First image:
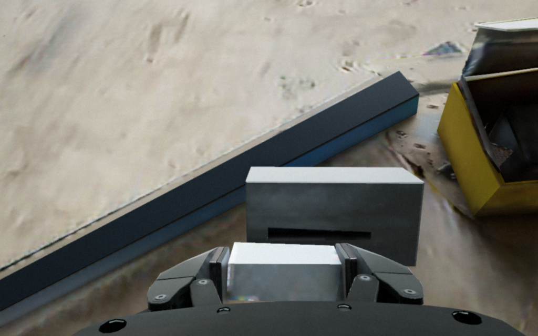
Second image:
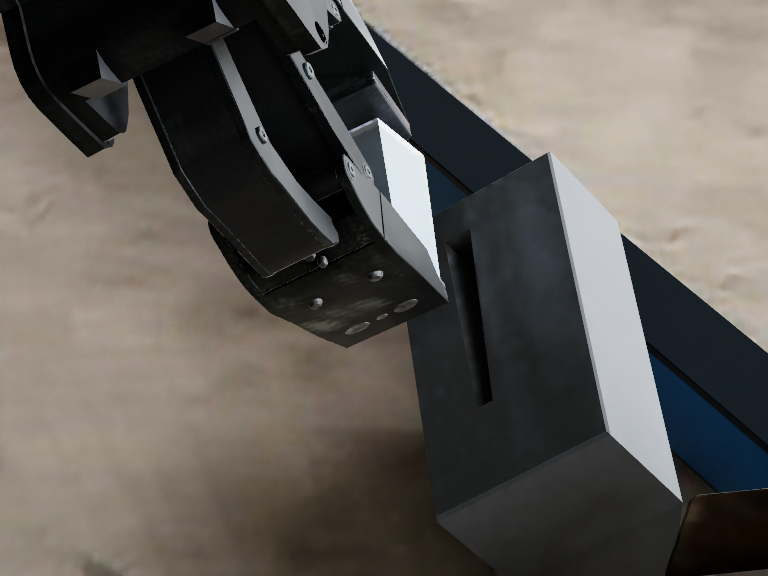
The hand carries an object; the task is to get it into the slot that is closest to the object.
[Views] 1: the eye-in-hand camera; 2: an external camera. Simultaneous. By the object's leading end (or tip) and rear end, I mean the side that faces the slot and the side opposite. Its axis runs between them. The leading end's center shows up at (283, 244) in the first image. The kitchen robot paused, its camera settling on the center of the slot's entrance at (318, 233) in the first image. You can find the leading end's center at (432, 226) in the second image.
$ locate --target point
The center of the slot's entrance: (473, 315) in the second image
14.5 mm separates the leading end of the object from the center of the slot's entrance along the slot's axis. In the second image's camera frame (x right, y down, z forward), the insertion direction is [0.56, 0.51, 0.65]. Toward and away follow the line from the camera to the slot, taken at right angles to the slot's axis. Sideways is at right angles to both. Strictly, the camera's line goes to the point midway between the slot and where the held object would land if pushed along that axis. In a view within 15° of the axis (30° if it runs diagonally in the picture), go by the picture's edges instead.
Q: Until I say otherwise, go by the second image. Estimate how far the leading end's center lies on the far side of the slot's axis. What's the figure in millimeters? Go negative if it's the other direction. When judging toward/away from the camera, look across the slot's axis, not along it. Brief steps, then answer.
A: The second image: leading end at (432, 226), slot at (473, 315)
The first image: leading end at (283, 244), slot at (318, 233)
Let g be the gap along the axis, d the offset away from the second image's camera, and s the offset downward in the second image
s ≈ -8.7 mm
In the second image it looks 21.5 mm out along the axis: 0.74 g + 0.67 d + 0.01 s = 21.5
In the first image it looks -17.5 mm across the axis (right is positive): -0.98 d + 0.2 s = -17.5
Solving: g = 14.6 mm, d = 16.1 mm
Final answer: 16.1

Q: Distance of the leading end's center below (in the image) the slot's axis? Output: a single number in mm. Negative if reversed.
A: -8.7

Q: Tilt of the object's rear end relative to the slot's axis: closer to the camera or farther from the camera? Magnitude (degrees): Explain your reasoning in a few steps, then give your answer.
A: If it were straight, the object would be seen about 50° from end-on
It's seen about 50° from end-on
Its rear end leans 50 - 50 = 0°
Final answer: 0 degrees
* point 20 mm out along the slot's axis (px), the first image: (323, 251)
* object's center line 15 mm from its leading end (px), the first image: (283, 259)
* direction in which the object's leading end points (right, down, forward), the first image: [0.05, -0.23, 0.97]
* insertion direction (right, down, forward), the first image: [0.03, -0.23, 0.97]
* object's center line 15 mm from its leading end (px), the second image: (396, 191)
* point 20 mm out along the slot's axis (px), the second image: (426, 272)
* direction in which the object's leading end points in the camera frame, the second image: [0.57, 0.52, 0.64]
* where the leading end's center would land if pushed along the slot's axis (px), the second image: (465, 258)
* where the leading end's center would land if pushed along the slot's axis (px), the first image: (283, 232)
